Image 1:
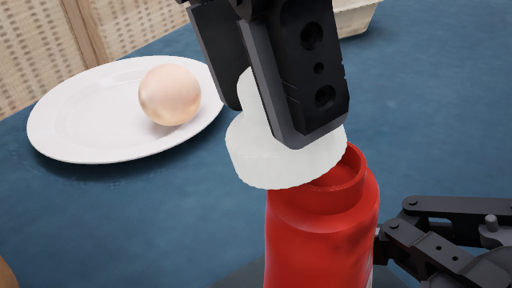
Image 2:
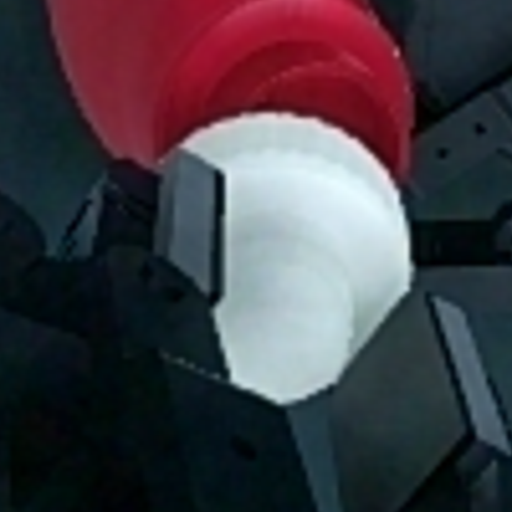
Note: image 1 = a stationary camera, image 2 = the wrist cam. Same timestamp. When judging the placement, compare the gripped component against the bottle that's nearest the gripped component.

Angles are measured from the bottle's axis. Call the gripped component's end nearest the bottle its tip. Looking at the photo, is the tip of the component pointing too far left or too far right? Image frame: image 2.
It's pointing too far right.
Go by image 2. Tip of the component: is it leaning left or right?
Right.
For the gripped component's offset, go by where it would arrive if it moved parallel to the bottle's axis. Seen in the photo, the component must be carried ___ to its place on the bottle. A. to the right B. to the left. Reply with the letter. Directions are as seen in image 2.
A
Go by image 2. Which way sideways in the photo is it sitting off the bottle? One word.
left
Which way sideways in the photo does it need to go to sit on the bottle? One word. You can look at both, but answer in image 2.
right
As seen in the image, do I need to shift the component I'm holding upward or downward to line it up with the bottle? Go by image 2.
upward
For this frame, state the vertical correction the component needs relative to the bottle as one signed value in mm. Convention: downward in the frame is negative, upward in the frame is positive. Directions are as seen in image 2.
+8.1 mm
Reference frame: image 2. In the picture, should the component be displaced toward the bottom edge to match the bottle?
No
